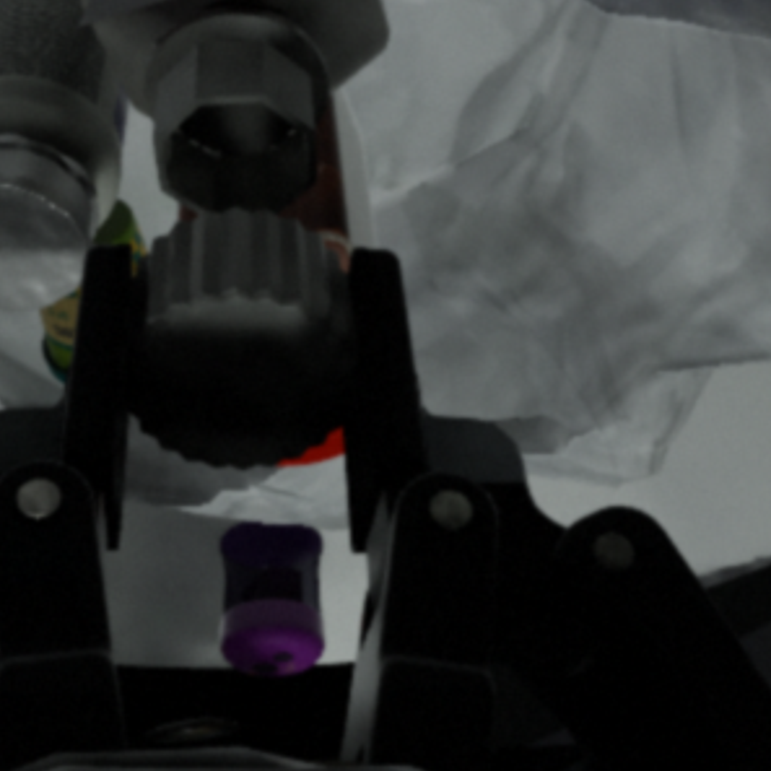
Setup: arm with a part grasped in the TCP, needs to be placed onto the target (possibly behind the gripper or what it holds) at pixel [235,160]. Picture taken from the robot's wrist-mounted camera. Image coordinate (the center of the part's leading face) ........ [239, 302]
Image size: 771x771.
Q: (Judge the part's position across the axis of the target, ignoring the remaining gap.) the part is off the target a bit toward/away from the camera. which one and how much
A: away, 5.5 mm

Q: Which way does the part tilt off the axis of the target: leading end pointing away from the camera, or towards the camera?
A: Away

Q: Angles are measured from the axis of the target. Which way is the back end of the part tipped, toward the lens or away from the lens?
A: Toward the lens

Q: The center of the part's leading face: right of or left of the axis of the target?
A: Right

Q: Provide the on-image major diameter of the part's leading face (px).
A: 226 px

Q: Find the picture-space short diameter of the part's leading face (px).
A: 181 px

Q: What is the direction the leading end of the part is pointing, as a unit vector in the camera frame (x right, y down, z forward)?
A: [0.02, -0.62, 0.79]

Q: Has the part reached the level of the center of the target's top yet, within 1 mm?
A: No

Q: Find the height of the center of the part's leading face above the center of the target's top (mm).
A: 26.2 mm

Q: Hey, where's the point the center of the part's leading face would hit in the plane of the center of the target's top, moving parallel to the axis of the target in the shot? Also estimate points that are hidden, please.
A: [239, 186]
